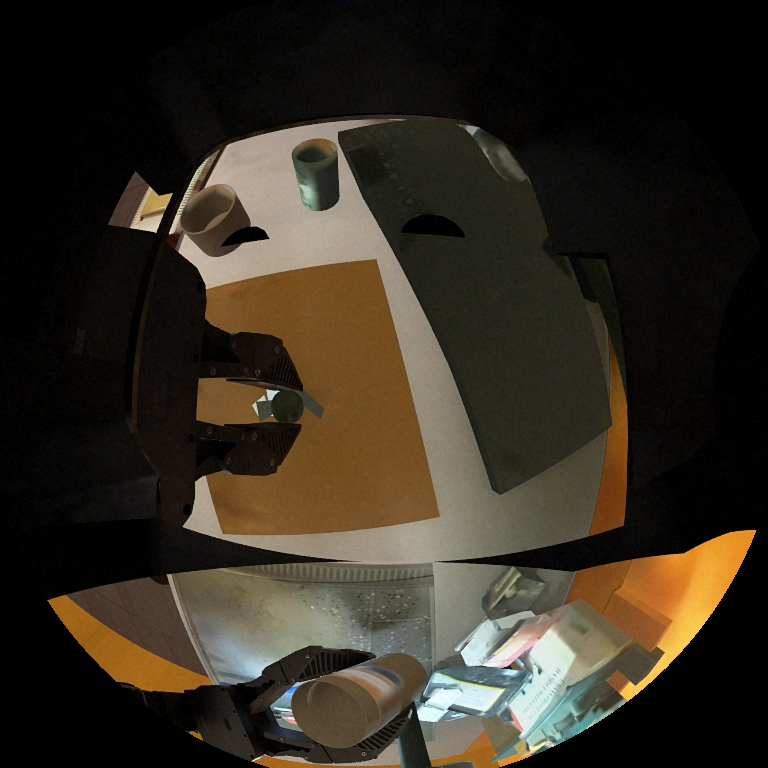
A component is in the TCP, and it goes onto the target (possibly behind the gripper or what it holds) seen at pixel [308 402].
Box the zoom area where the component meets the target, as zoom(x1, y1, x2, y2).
zoom(250, 330, 370, 450)
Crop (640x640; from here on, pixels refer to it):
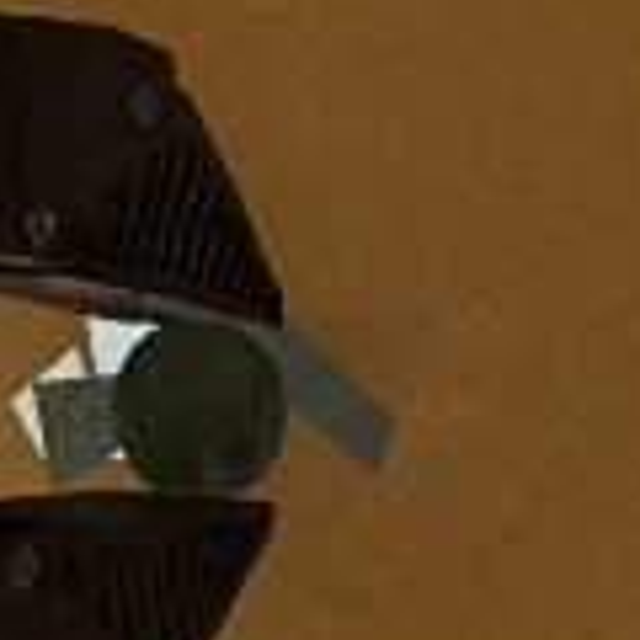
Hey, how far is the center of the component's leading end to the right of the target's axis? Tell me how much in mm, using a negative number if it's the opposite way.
-14.4
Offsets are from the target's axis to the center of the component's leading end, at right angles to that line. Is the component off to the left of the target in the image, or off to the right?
It's off to the left.
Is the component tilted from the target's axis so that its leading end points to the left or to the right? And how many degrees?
Unclear from this view: probably between 10° right and 38° right. A closer look or another angle would help.
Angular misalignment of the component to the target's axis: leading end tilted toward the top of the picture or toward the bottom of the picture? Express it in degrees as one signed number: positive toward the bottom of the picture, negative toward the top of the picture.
-3
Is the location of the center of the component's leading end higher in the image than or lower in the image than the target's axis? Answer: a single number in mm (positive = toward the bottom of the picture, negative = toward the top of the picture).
2.9
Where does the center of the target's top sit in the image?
(313,388)
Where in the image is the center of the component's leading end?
(208,408)
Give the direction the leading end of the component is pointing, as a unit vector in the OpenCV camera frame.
[0.16, -0.01, 0.99]
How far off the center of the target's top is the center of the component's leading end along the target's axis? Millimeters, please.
Hard to tell when looking along the axis: about 0 to 23 mm. A side view would settle it.
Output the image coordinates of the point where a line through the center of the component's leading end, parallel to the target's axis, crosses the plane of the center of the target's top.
(221,406)
